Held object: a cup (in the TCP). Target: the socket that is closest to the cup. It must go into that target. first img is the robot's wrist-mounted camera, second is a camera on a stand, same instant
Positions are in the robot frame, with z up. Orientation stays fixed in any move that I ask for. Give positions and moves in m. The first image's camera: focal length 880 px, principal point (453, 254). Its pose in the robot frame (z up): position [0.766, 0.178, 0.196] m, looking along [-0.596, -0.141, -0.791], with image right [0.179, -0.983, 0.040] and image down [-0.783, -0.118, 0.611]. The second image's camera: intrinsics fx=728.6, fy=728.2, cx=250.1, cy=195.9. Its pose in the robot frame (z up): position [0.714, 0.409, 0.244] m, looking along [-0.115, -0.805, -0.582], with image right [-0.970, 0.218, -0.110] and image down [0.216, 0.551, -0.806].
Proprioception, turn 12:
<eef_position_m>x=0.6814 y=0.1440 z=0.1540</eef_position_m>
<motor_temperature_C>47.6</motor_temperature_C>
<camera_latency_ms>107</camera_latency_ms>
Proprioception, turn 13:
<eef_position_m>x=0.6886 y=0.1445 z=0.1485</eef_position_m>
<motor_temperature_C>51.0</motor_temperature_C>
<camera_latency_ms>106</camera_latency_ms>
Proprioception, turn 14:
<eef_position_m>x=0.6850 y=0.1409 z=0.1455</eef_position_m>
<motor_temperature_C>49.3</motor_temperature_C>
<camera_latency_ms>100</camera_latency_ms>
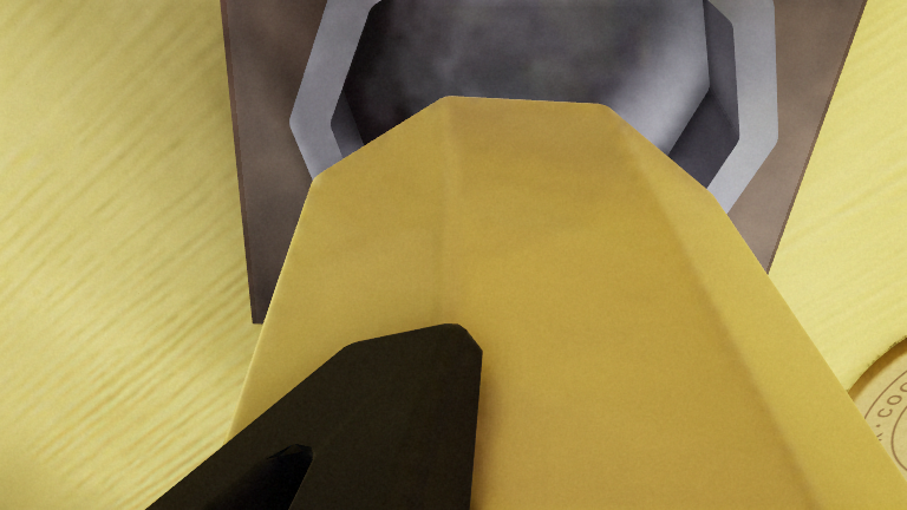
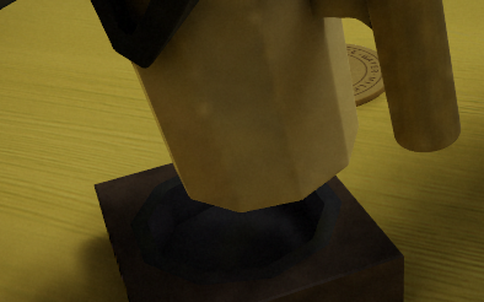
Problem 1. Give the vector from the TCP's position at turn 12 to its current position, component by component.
x=0.0036 y=-0.0031 z=-0.0085
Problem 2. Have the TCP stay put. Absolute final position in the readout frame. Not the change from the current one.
x=0.6850 y=0.1409 z=0.1455
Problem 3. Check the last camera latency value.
100 ms
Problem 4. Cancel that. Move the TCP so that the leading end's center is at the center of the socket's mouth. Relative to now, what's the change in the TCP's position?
x=0.0166 y=-0.0066 z=-0.0346
